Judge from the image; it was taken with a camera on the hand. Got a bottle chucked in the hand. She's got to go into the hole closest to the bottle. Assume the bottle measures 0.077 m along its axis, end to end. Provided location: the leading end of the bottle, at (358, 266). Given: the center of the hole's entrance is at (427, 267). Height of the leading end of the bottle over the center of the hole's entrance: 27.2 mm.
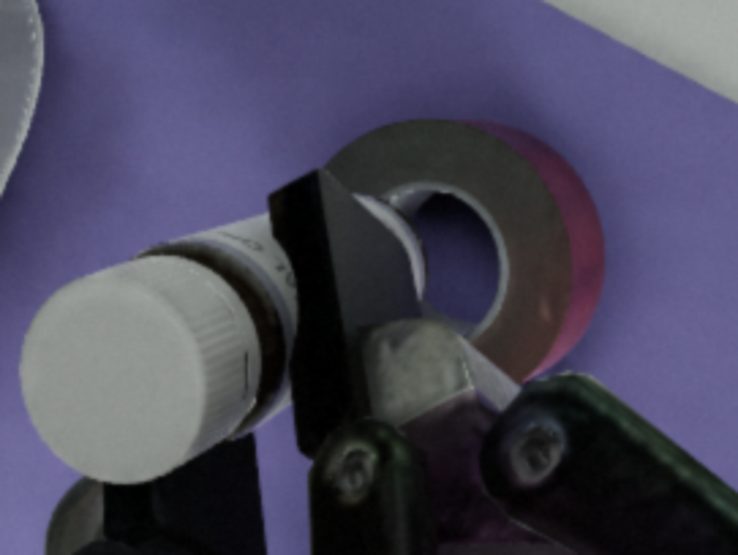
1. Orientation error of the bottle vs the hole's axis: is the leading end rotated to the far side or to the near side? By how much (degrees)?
4° to the far side
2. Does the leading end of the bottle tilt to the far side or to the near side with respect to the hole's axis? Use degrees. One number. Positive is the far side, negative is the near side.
4
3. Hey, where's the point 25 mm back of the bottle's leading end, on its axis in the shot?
(299, 293)
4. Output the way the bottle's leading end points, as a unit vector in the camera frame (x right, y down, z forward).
[0.37, -0.11, 0.92]
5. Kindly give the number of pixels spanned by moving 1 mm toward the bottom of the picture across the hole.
5.8
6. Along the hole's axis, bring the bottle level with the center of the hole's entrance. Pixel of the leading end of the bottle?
(420, 249)
